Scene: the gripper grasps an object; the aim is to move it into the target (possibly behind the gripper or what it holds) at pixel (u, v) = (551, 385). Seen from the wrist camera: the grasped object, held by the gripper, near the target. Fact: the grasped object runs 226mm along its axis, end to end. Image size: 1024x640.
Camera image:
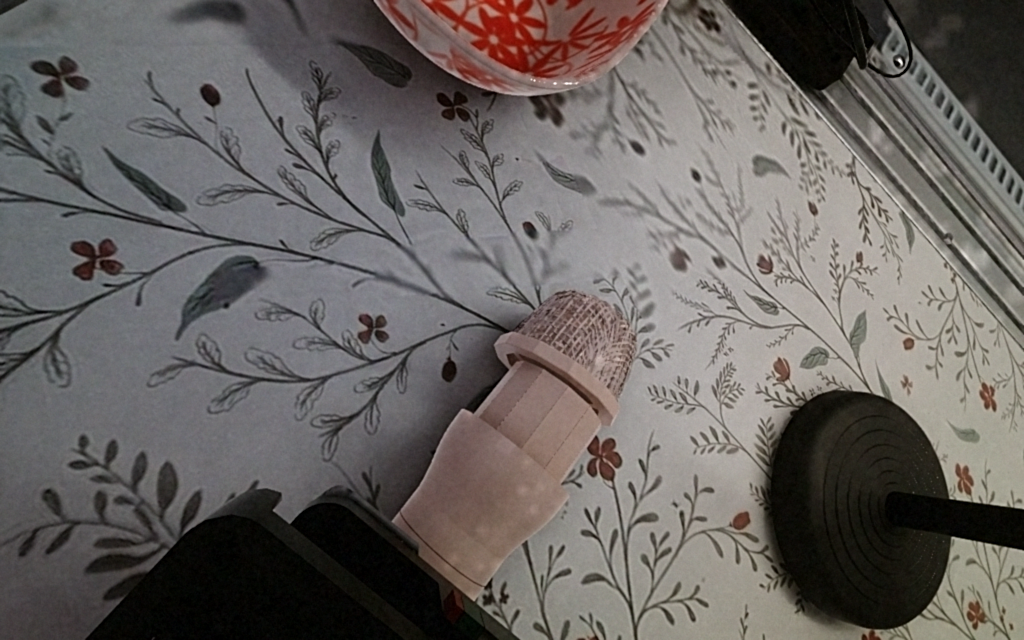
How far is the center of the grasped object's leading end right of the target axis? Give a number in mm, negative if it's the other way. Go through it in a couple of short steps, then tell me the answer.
Leading end at (557, 394), target at (551, 385)
Gap along the axis ≈ 2.6 mm
Pushed straight in, it lands at (561, 388)
Its miss has a component of 10.1 px right
Scale that way ≈ 2.83 px/mm
Offset = 10.1 / 2.83 = 3.6 mm
Final answer: 3.6
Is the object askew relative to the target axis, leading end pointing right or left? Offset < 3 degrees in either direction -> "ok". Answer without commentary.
Right
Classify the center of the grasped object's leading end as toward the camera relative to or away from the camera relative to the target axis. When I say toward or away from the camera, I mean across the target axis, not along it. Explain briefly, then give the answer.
Leading end at (557, 394), target at (551, 385)
Gap along the axis ≈ 2.6 mm
Pushed straight in, it lands at (561, 388)
Its miss has a component of 3.4 px toward the camera
Scale that way ≈ 0.67 px/mm
Offset = 3.4 / 0.67 = 5.1 mm
Final answer: Toward
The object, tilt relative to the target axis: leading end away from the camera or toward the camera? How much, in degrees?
0 degrees
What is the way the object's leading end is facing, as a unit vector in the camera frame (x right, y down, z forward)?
[0.62, -0.73, 0.29]
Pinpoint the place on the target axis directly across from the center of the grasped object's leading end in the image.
(547, 391)
